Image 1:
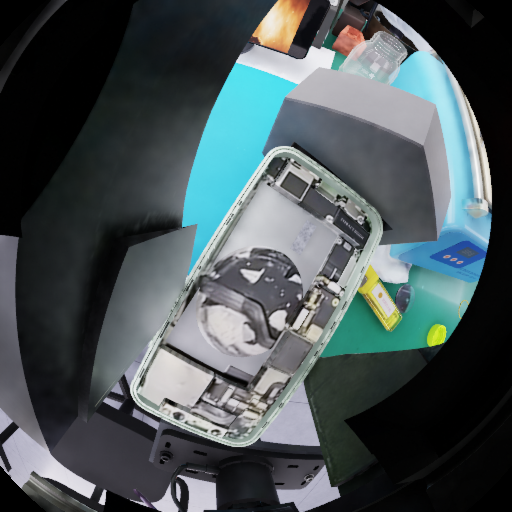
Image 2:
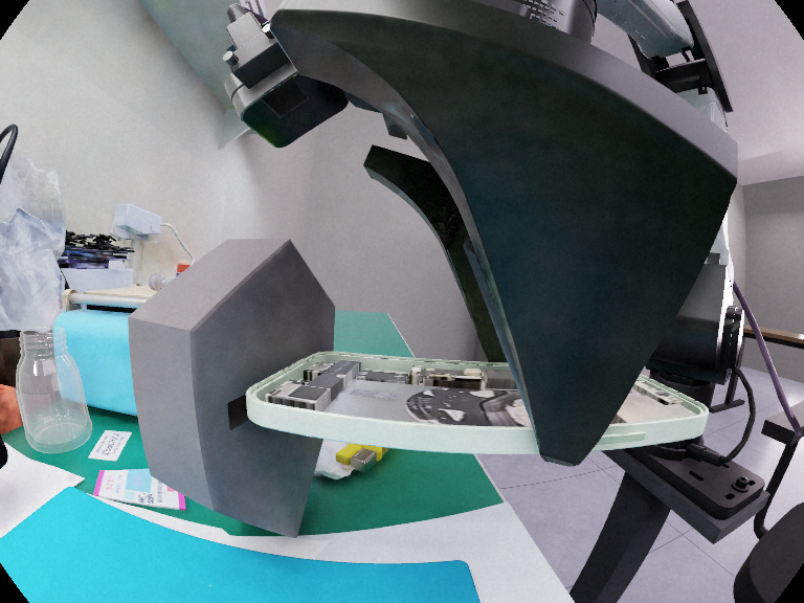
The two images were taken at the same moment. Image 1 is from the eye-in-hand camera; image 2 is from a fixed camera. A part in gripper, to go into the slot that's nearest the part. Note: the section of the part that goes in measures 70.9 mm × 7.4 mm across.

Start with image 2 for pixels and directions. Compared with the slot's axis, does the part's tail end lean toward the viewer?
No

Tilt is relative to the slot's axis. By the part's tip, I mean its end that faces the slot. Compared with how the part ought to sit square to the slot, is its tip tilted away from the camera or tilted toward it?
Toward it

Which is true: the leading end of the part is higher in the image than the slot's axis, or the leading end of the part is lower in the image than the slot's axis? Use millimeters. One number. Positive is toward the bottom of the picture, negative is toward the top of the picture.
-3

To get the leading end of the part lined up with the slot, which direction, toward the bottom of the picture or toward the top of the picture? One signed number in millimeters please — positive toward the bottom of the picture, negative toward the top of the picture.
3

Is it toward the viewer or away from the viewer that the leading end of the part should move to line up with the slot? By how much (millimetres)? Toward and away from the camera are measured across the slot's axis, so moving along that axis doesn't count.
Away, 9 mm

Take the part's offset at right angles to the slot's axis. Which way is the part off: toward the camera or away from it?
Toward the camera, 9 mm.

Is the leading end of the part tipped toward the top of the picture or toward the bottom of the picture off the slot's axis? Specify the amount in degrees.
Down, 3°

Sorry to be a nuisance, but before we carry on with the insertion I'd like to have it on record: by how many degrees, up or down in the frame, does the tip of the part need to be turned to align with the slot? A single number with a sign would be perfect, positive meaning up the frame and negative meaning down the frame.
+3°
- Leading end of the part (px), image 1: (336, 181)
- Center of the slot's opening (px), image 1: (344, 188)
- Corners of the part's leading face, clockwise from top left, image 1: (291, 144), (381, 213), (373, 216), (286, 150)
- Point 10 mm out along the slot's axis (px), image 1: (335, 201)
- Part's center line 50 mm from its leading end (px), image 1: (289, 267)
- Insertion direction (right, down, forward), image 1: [0.58, -0.81, 0.09]
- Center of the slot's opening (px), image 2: (286, 385)
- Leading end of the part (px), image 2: (285, 376)
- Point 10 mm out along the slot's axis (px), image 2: (308, 390)
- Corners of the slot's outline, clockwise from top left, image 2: (227, 403), (323, 356), (323, 374), (230, 431)
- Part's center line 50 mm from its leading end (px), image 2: (420, 391)
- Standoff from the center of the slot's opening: 4 mm
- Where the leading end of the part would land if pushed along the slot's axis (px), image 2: (276, 374)
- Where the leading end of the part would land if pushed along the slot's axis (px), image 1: (340, 176)

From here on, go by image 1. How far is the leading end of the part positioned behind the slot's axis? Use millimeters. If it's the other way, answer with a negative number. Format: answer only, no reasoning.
-8
